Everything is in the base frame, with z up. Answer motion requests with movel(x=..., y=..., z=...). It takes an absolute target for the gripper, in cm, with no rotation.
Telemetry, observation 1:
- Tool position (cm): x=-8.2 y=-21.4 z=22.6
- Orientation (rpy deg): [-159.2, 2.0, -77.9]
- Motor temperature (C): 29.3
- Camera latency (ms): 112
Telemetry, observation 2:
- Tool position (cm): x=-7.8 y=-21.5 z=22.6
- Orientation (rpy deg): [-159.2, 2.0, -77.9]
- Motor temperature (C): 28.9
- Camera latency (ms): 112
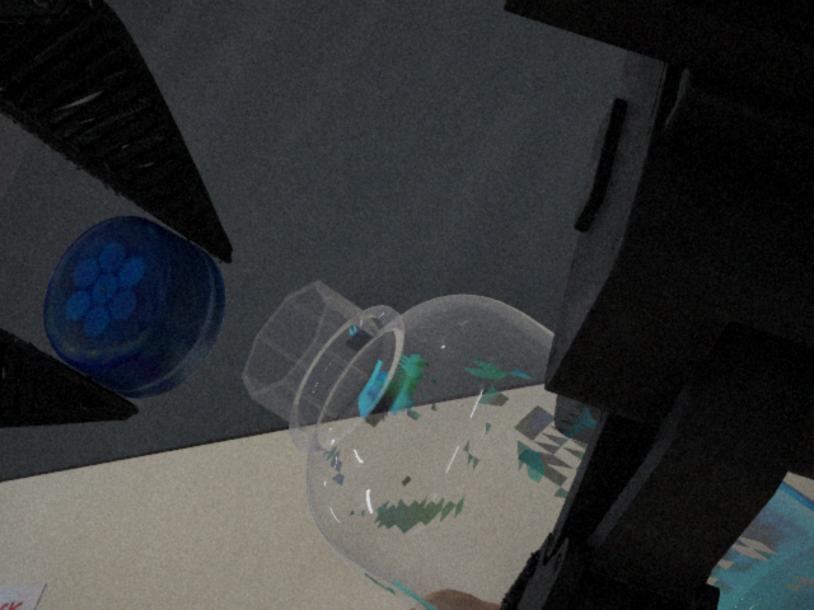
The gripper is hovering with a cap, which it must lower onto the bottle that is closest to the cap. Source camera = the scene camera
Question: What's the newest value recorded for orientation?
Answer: [-159.2, 2.0, -77.9]
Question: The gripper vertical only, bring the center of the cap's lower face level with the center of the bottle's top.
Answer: movel(x=-7.8, y=-21.5, z=20.6)
